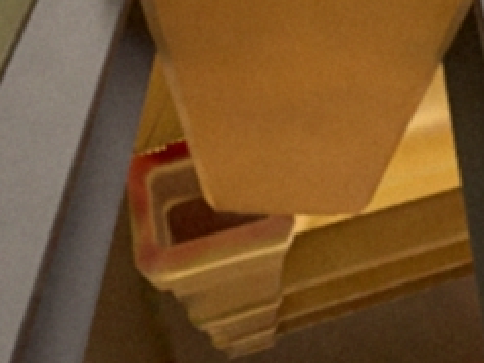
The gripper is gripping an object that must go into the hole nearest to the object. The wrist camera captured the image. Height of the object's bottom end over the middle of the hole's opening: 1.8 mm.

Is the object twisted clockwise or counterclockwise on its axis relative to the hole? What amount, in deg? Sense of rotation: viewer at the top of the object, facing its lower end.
clockwise, 16°

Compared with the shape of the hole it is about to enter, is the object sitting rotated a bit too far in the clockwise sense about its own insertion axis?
Yes

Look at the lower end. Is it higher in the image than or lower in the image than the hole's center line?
higher

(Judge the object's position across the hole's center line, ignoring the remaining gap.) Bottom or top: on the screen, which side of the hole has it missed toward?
top
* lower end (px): (287, 176)
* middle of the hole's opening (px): (209, 193)
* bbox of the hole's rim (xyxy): [144, 139, 275, 251]
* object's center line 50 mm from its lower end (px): (292, 112)
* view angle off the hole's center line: 11°
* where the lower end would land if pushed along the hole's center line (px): (287, 177)
